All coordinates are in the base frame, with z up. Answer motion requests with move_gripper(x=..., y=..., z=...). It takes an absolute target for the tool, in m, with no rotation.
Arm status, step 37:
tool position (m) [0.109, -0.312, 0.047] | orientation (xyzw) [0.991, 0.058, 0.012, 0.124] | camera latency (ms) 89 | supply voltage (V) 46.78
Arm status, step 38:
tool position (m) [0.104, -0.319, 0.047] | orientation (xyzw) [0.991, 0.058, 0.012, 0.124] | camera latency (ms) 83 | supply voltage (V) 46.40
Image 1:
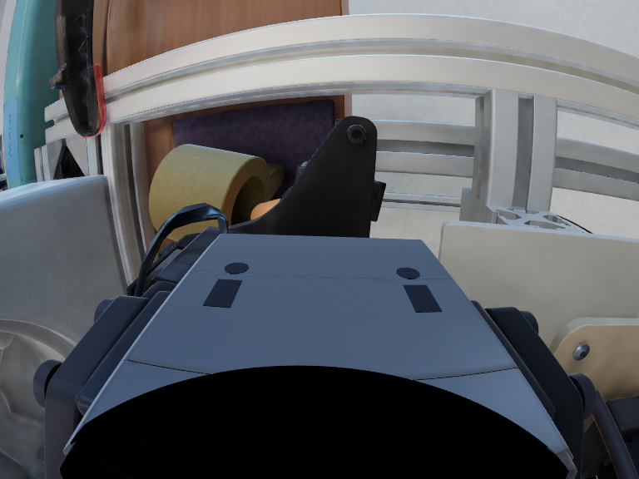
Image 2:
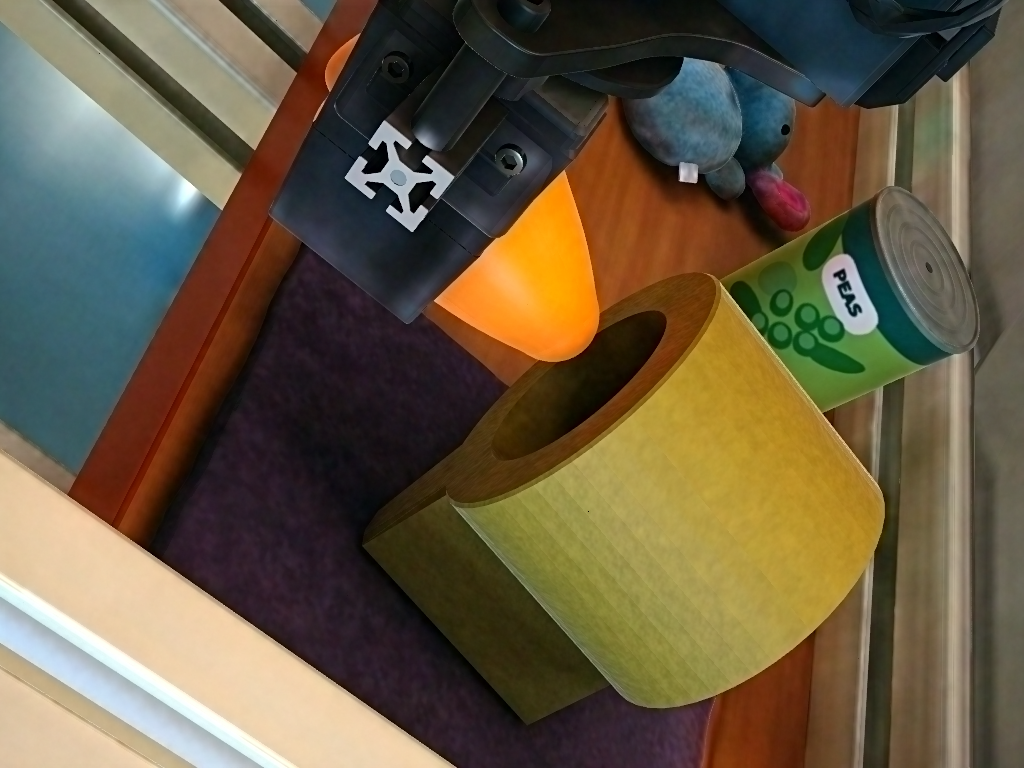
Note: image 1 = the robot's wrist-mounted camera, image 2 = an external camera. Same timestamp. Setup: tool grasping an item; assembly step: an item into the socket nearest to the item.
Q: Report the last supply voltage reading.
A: 46.40 V

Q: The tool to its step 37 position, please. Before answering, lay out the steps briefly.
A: Now at [0.104, -0.319, 0.047]
Move by [0.005, 0.007, 0.000]
x: 0.104 + 0.005 = 0.109
y: -0.319 + 0.007 = -0.312
z: 0.047 + 0.000 = 0.047
So: move_gripper(x=0.109, y=-0.312, z=0.047)
